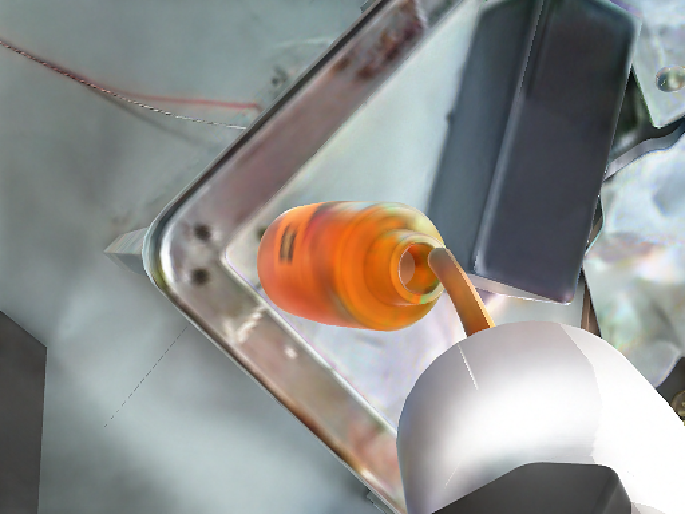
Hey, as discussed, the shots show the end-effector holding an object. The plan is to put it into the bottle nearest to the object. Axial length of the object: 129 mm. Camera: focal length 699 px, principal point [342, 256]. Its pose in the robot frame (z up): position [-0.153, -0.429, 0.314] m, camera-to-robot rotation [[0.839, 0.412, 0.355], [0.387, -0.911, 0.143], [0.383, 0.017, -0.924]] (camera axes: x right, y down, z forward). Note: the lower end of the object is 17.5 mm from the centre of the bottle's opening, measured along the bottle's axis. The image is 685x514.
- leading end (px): [439, 258]
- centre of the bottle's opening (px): [421, 268]
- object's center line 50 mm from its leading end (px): [476, 327]
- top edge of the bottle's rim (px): [422, 243]
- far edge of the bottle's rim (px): [443, 269]
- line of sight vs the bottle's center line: 29.0°
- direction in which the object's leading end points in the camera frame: [-0.01, -0.27, 0.96]
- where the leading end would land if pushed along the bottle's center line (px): [409, 257]
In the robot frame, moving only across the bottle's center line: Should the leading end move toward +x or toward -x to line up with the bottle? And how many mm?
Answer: +x, 5.1 mm
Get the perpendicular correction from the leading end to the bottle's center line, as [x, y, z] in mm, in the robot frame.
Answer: [5.1, -1.4, 0.0]
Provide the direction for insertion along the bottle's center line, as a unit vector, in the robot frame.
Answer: [0.00, 0.00, -1.00]
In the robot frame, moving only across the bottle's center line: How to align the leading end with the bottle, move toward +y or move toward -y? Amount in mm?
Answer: -y, 1.4 mm
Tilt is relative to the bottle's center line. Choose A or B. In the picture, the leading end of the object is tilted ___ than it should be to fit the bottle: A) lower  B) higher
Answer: B
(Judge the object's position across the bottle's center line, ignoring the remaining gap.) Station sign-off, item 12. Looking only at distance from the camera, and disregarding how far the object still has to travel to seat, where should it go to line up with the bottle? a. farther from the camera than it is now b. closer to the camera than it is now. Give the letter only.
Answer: a
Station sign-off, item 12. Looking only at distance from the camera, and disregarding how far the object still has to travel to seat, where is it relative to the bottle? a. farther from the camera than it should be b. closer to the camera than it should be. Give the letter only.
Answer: b
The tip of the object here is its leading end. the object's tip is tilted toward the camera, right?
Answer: no
